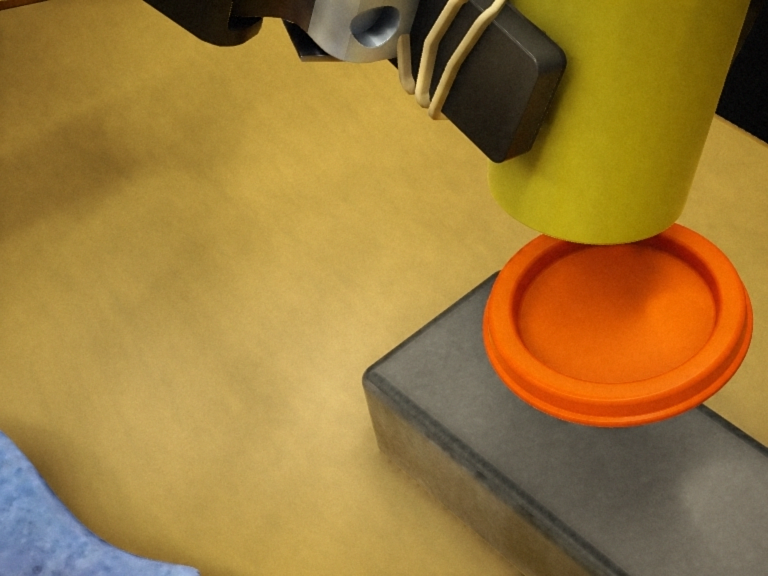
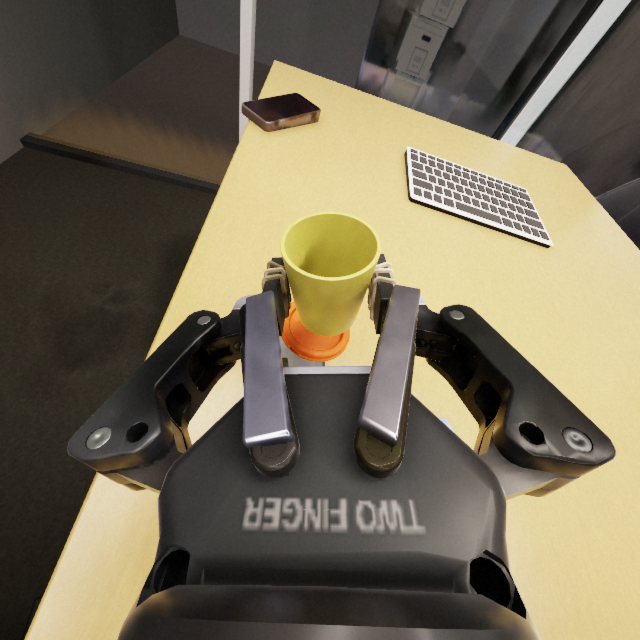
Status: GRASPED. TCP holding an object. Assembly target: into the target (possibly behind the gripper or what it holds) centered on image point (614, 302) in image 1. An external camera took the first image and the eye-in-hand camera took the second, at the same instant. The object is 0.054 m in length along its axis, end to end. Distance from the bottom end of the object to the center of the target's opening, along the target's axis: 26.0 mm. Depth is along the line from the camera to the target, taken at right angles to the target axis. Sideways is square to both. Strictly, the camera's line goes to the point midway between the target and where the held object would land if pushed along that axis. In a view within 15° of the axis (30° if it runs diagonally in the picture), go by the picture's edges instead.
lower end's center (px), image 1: (585, 189)
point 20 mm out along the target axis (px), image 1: (610, 228)
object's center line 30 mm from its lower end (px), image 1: (609, 42)
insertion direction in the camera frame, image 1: [0.15, 0.68, 0.72]
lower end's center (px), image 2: (327, 311)
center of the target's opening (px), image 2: (317, 324)
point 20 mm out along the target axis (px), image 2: (325, 308)
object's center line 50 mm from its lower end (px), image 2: (330, 248)
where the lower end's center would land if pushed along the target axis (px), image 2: (316, 331)
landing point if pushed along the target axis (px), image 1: (592, 286)
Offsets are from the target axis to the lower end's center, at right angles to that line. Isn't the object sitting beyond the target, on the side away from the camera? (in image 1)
Yes
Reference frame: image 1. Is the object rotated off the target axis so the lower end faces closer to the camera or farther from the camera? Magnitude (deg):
closer, 10°
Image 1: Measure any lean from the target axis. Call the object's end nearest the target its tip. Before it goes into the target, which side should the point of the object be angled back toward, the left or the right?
It should be angled back toward the right.
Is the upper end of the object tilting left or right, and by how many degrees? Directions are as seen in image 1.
Right, 11 degrees
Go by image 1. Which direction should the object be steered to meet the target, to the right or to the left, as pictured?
It should be steered to the right.
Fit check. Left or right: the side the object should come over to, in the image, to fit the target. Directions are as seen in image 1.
Right
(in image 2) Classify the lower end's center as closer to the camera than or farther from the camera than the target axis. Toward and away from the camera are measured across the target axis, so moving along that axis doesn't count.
closer
